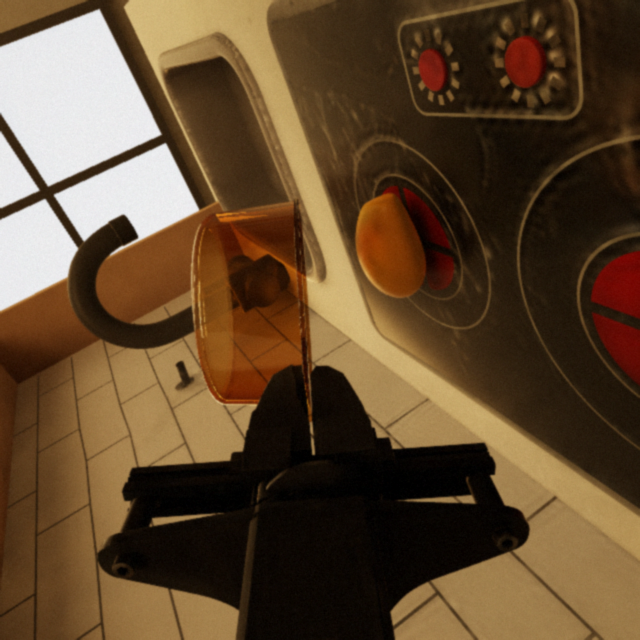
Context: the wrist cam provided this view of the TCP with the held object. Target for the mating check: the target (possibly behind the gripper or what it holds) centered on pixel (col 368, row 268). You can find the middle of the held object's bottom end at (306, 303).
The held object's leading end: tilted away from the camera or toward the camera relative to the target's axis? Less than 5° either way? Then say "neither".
toward
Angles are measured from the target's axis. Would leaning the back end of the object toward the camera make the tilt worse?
No
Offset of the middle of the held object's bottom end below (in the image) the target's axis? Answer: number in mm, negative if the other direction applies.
-0.3
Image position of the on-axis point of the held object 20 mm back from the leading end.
(258, 307)
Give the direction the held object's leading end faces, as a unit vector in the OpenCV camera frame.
[1.00, -0.07, 0.00]
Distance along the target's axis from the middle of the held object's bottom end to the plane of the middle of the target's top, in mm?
31.3 mm
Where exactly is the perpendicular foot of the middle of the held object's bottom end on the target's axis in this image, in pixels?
(306, 304)
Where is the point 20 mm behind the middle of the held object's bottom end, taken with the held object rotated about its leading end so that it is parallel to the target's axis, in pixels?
(264, 328)
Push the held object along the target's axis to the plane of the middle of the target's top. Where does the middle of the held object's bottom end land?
(368, 267)
